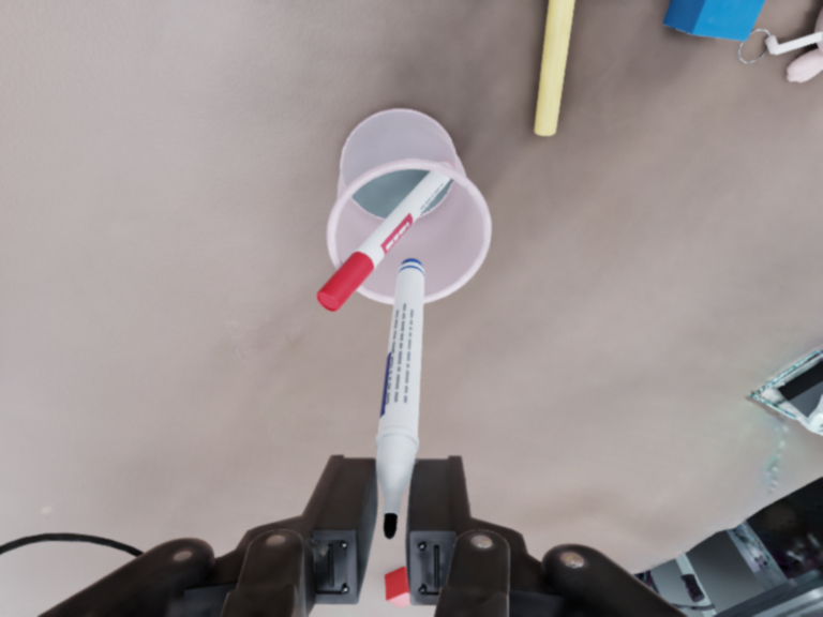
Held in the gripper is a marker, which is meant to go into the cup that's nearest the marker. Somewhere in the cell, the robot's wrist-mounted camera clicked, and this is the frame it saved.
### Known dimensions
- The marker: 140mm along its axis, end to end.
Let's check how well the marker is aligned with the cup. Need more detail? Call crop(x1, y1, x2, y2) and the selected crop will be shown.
crop(250, 70, 520, 340)
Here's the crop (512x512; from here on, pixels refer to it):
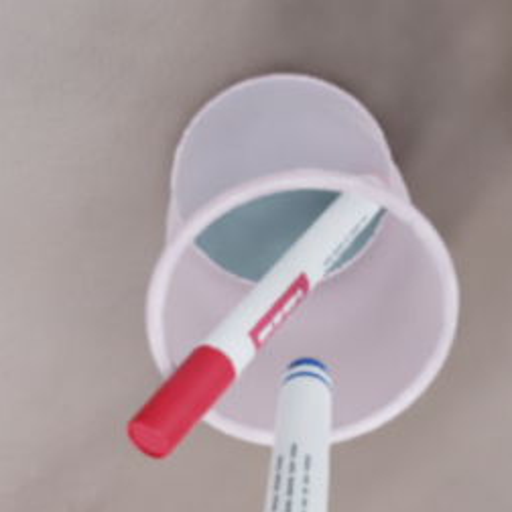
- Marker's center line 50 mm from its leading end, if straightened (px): x=328, y=495
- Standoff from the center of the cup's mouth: 21.8 mm
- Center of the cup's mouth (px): x=305, y=325
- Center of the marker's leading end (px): x=307, y=374
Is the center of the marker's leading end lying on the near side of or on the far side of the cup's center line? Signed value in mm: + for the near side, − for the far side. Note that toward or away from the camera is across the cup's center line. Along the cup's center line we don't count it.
-1.9
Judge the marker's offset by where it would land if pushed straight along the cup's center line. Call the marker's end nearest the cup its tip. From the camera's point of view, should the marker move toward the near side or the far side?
Toward the near side.
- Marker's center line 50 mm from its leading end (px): x=296, y=499
